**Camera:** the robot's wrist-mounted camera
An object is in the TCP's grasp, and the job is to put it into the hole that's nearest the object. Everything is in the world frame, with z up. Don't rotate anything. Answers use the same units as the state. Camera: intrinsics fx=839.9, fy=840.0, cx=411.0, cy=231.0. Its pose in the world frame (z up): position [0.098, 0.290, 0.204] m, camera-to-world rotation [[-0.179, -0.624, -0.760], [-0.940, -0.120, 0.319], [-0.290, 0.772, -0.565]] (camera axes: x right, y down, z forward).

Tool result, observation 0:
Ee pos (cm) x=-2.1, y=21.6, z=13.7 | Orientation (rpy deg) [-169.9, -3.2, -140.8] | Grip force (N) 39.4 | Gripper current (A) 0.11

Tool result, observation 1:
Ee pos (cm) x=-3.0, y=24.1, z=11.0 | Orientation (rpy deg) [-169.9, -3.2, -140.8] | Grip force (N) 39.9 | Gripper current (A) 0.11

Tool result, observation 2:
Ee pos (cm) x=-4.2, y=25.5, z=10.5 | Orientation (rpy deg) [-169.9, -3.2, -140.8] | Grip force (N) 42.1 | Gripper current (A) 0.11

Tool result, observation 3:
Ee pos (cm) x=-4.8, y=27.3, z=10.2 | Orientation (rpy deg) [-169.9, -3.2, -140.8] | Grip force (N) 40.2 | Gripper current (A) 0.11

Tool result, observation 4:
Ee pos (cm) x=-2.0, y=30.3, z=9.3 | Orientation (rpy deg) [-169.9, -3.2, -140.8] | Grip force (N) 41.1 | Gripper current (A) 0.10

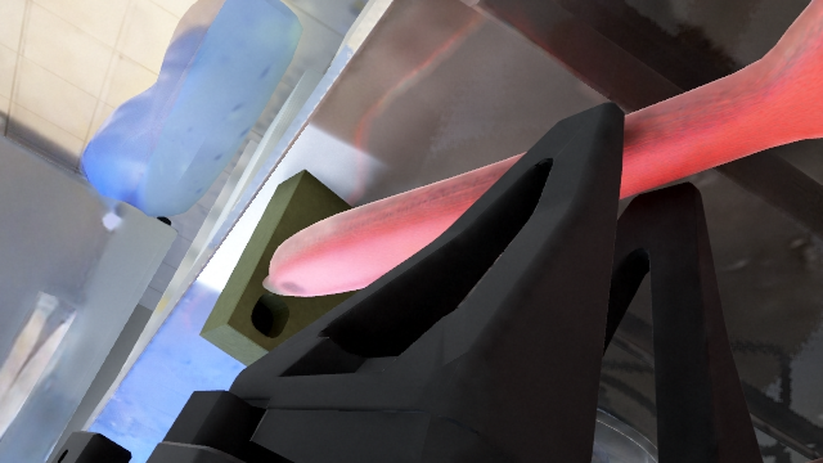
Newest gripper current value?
0.10 A

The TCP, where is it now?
x=-2.0, y=30.3, z=9.3

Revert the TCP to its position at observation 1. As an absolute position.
x=-3.0, y=24.1, z=11.0

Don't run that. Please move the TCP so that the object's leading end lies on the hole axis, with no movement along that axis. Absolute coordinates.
x=-2.5, y=29.9, z=10.1
